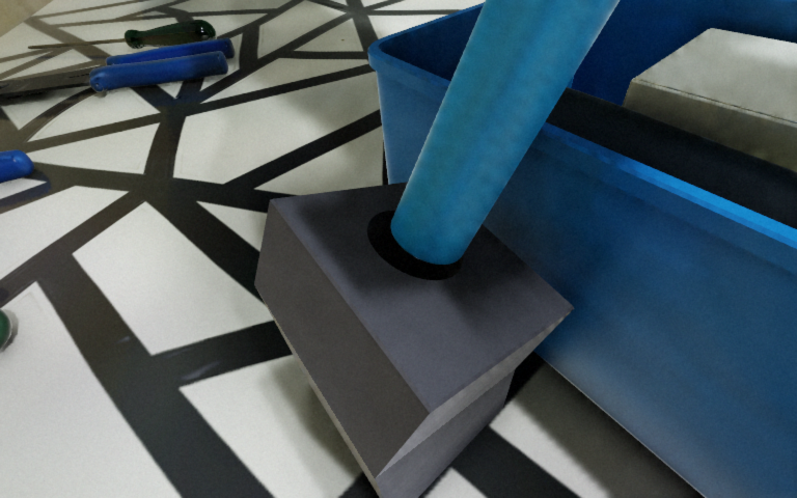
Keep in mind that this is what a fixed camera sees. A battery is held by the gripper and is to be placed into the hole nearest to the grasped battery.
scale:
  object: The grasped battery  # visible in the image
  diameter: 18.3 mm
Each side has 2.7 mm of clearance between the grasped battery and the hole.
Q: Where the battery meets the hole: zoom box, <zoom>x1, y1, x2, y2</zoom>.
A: <zoom>160, 0, 620, 460</zoom>
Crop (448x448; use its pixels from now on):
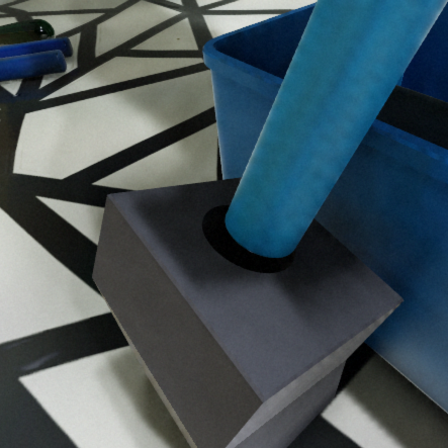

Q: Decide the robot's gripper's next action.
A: It's lined up and straight, so guide it straight in.
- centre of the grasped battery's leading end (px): (260, 231)
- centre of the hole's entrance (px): (249, 236)
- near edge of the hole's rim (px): (234, 264)
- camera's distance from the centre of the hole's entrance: 9.0 cm
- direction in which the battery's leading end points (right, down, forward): [-0.34, 0.72, 0.61]
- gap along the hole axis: 1.3 mm
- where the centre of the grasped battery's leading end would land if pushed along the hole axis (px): (258, 235)
